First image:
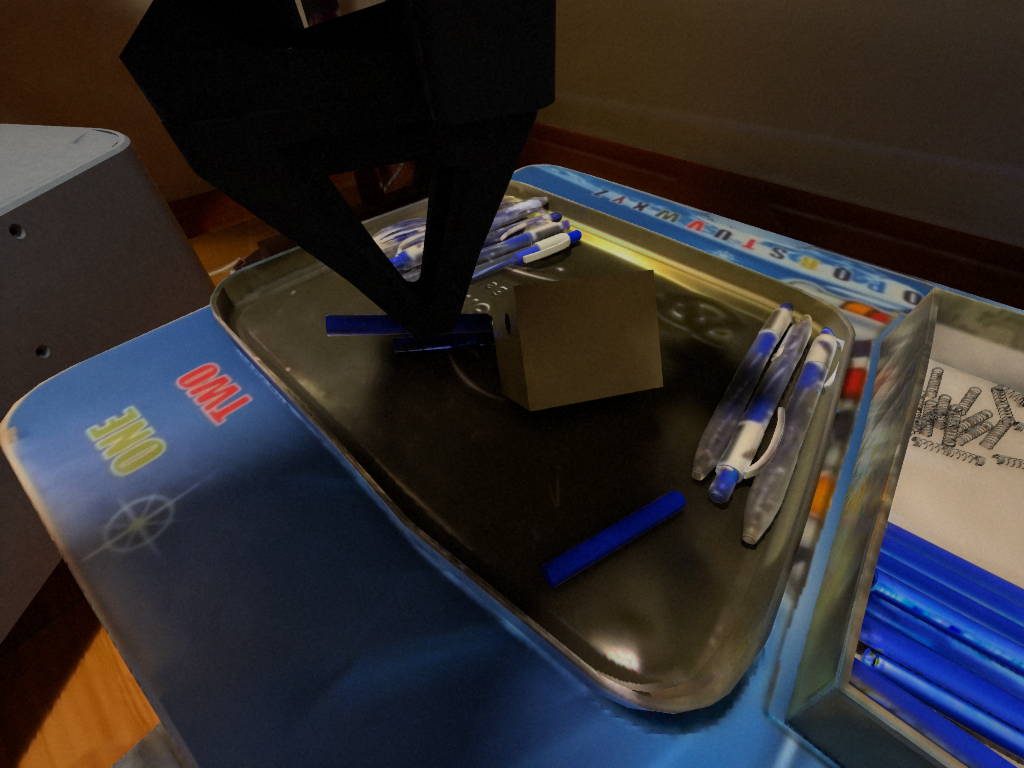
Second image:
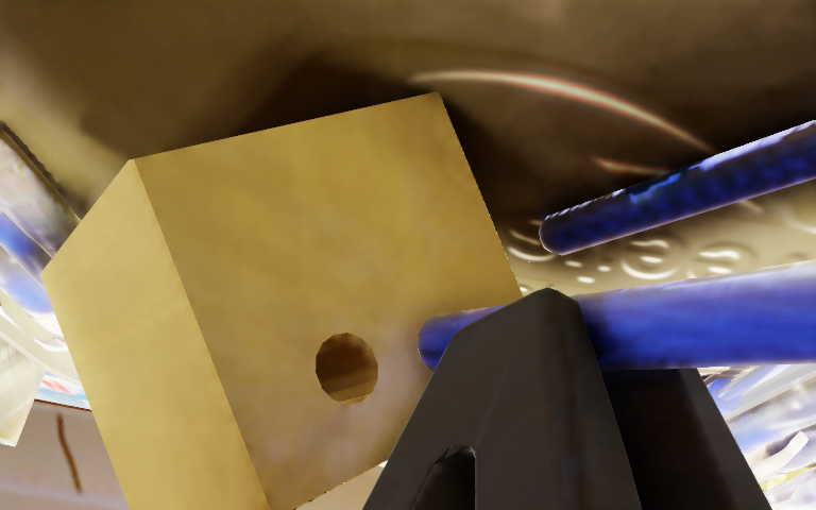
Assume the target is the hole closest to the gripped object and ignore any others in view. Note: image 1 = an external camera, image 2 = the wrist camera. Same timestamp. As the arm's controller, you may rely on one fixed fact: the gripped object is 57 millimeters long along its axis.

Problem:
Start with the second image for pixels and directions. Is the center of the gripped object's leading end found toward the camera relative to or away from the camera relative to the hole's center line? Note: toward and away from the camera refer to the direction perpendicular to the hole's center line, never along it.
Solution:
Away

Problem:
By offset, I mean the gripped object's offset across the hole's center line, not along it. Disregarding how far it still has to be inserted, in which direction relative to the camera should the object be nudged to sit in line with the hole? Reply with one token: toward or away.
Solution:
toward

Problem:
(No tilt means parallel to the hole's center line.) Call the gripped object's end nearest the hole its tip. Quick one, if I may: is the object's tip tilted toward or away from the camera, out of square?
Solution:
Away

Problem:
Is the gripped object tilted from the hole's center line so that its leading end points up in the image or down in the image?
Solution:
Up

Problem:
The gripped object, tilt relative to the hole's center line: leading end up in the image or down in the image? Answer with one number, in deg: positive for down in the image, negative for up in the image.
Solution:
-6.5
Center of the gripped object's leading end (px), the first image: (491, 322)
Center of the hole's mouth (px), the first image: (507, 323)
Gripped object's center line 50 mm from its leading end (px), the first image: (348, 325)
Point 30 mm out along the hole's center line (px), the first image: (422, 335)
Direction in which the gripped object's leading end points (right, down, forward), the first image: [0.94, -0.07, 0.33]
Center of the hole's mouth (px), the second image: (347, 368)
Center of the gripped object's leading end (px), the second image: (434, 344)
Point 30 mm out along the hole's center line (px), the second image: (512, 312)
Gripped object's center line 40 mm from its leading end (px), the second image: (698, 320)
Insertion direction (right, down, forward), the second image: [-0.53, 0.26, 0.81]
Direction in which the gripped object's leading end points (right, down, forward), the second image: [-0.48, 0.13, 0.87]
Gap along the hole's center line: 4 mm
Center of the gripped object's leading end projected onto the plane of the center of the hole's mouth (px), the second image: (417, 350)
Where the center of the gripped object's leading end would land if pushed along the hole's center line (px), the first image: (501, 321)
